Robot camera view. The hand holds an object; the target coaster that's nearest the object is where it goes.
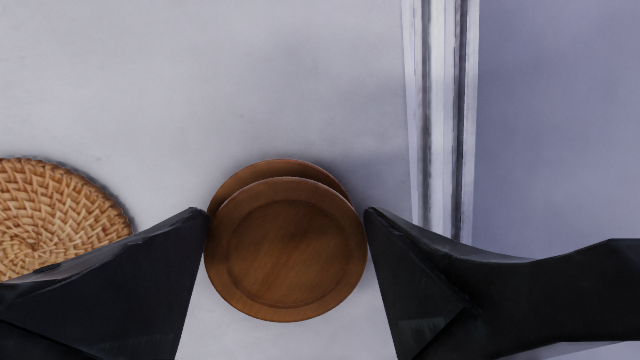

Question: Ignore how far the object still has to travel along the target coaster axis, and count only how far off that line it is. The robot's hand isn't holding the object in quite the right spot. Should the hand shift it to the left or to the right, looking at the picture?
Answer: It should shift it to the left.
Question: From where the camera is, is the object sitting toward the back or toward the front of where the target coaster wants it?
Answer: back
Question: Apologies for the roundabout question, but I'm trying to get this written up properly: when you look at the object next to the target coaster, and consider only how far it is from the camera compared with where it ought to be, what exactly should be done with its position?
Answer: Move it closer to the camera
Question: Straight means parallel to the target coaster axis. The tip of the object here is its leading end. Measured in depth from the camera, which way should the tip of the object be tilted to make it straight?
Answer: Away from the camera
